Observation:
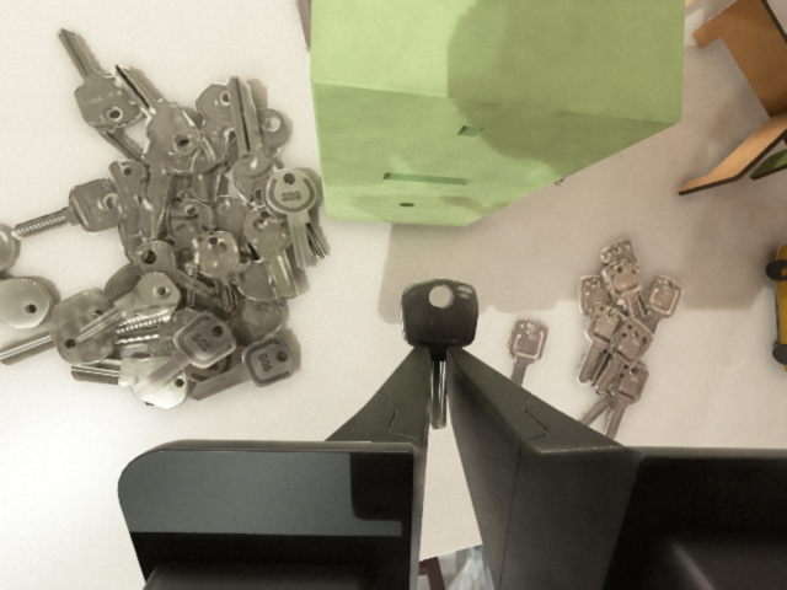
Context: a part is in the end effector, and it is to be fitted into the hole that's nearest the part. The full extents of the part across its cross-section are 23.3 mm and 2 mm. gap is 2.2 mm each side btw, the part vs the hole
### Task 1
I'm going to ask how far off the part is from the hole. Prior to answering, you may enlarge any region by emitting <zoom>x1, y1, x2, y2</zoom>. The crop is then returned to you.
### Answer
<zoom>200, 70, 630, 500</zoom>
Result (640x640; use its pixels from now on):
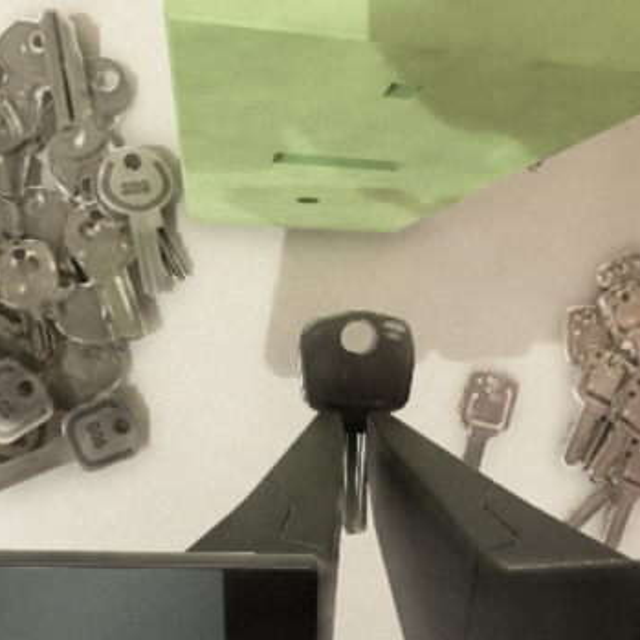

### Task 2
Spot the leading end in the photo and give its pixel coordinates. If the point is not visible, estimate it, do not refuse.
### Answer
[357, 309]

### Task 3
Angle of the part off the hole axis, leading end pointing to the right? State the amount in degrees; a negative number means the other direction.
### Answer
0

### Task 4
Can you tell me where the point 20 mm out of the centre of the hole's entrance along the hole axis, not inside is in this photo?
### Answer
[338, 259]

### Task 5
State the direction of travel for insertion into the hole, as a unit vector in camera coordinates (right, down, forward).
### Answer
[0.02, -1.00, -0.01]

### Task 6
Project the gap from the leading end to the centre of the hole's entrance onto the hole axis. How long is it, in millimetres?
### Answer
30 mm

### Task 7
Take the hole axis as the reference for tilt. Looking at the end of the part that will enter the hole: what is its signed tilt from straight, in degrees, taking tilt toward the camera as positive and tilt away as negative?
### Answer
6°

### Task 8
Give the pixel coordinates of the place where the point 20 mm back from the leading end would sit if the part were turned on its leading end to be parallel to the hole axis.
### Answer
[355, 409]

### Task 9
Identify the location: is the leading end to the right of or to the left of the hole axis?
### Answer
Right

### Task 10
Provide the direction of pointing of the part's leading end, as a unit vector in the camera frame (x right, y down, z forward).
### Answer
[0.01, -0.99, -0.11]

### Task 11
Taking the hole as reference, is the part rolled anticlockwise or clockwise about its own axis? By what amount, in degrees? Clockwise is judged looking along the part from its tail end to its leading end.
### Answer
9° anticlockwise

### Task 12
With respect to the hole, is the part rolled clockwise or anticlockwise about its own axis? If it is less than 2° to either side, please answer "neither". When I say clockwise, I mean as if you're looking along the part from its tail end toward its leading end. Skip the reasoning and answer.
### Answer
Anticlockwise

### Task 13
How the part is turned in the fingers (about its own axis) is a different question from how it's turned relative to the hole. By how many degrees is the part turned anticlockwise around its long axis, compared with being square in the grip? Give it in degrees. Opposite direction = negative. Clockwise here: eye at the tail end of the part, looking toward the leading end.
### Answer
-1

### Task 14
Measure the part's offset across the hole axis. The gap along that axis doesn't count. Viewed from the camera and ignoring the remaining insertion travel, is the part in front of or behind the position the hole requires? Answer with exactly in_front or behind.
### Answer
in_front

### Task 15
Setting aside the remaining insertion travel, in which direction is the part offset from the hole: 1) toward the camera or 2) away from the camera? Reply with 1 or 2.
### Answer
1

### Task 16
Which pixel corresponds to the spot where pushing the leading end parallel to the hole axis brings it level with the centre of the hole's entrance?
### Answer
[361, 157]

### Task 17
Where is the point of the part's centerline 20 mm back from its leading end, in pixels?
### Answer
[355, 408]

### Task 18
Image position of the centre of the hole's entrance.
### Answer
[340, 162]
